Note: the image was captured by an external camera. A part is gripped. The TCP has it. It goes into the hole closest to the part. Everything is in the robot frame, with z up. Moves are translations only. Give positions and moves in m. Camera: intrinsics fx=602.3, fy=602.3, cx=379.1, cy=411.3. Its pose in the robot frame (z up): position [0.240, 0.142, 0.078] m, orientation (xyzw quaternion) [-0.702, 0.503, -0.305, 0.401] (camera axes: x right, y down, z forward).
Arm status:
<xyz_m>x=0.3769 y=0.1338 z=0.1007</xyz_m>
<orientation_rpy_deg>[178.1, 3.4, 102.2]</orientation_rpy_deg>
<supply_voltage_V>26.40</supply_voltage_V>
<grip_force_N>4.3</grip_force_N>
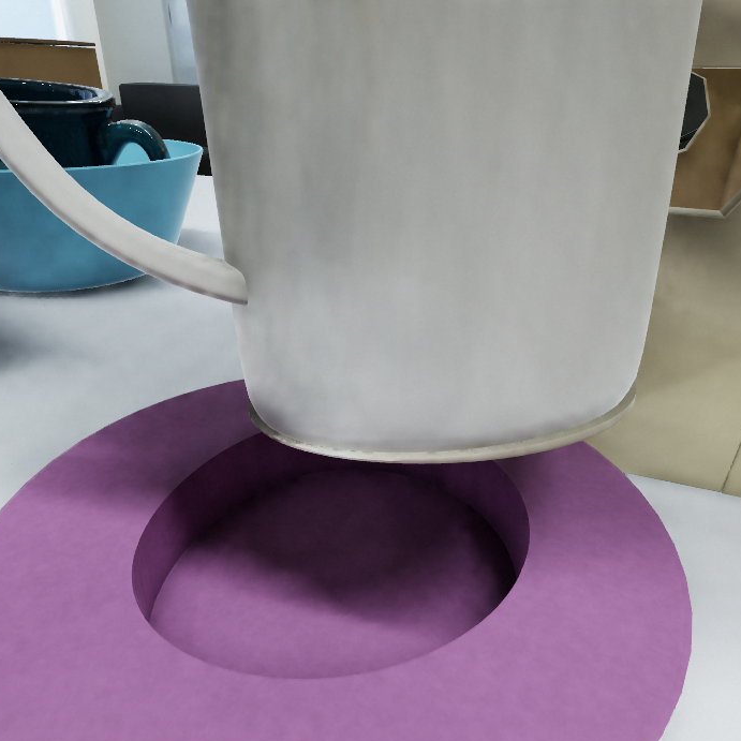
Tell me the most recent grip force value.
4.3 N

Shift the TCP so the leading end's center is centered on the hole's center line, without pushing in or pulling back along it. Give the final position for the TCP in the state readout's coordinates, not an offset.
x=0.3612 y=0.1509 z=0.1007
